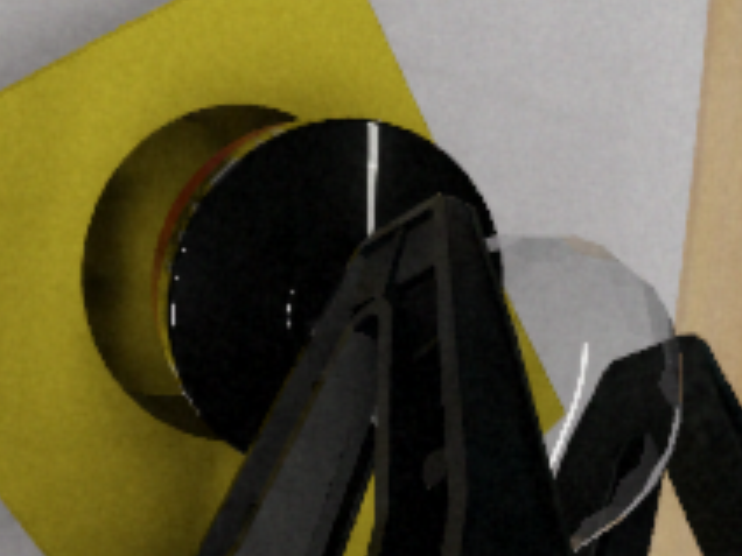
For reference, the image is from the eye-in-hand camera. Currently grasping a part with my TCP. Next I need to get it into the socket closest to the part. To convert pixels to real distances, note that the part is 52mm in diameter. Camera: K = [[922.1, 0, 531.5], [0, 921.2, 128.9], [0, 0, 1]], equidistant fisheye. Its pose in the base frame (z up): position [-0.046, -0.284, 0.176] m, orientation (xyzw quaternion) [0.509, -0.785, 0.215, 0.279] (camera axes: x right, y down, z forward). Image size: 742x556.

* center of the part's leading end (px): [306, 281]
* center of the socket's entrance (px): [246, 274]
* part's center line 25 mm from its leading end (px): [378, 320]
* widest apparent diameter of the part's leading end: 315 px
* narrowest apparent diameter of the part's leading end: 286 px
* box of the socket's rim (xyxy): [81, 103, 389, 440]
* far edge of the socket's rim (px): [387, 301]
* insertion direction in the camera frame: [-0.66, 0.05, 0.75]
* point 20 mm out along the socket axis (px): [304, 286]
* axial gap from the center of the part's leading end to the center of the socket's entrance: 5.1 mm
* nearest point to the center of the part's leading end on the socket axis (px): [259, 277]
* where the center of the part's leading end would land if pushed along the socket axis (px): [292, 278]
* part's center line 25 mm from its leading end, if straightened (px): [393, 297]
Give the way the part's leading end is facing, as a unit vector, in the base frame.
[0.07, -0.13, -0.99]
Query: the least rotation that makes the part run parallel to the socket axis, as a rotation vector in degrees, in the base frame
[8, 4, 0]
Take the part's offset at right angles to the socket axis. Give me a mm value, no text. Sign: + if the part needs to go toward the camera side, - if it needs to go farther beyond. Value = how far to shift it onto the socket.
7.9
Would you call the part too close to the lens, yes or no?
No
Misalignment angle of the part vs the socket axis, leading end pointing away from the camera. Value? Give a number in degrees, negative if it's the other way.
+3
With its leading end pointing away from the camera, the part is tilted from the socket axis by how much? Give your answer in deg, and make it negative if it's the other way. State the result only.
+3
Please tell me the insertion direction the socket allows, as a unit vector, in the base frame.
[0.00, 0.00, -1.00]
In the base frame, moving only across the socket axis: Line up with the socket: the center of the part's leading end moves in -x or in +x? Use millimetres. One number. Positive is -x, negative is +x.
-4.2
